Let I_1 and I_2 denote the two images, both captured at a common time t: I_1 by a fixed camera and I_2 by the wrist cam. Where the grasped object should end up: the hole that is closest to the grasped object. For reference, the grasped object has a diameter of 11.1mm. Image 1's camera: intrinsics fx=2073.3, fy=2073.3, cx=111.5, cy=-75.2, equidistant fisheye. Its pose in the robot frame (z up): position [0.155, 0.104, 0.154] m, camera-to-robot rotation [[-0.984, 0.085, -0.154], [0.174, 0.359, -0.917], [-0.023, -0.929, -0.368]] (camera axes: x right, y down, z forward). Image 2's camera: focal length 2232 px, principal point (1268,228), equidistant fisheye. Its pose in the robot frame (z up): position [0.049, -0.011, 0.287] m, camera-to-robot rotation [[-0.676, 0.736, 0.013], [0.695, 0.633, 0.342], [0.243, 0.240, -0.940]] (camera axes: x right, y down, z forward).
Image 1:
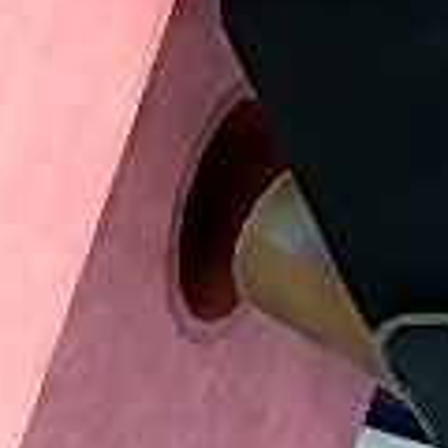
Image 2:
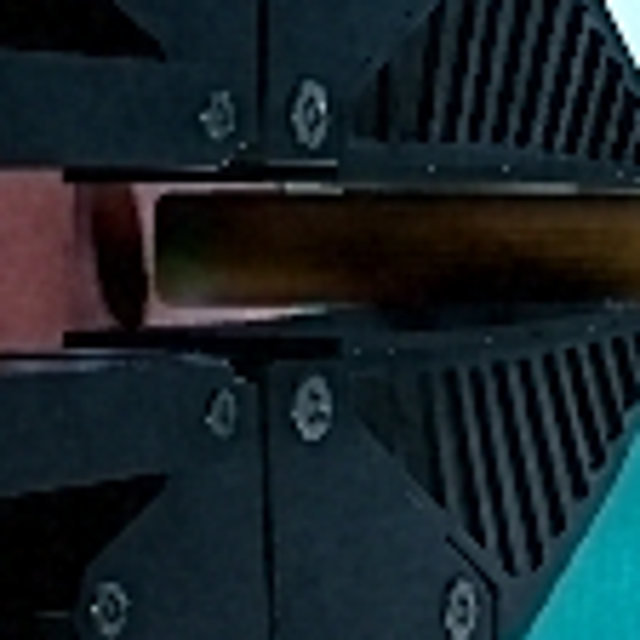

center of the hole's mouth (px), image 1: (236,209)
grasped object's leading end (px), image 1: (274,225)
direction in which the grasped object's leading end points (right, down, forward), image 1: [-0.74, -0.40, 0.55]
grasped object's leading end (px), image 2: (153,250)
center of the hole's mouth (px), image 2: (119,247)
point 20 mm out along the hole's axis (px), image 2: (317,218)
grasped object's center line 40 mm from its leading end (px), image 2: (560,248)
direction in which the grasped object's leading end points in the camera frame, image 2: [-0.90, 0.00, -0.43]
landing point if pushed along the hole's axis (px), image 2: (121,254)
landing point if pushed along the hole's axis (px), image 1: (231,214)
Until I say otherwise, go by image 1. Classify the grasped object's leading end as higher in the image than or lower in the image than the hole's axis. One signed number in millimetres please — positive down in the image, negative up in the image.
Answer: +0.4
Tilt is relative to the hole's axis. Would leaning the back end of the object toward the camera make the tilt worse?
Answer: Yes
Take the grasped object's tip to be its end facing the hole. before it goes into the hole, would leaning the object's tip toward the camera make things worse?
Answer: no
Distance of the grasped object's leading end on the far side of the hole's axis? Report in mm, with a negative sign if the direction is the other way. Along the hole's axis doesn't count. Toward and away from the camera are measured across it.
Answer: -0.6
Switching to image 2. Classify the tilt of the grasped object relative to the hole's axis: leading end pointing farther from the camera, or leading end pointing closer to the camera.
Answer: closer
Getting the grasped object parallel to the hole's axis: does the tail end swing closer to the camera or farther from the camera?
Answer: closer
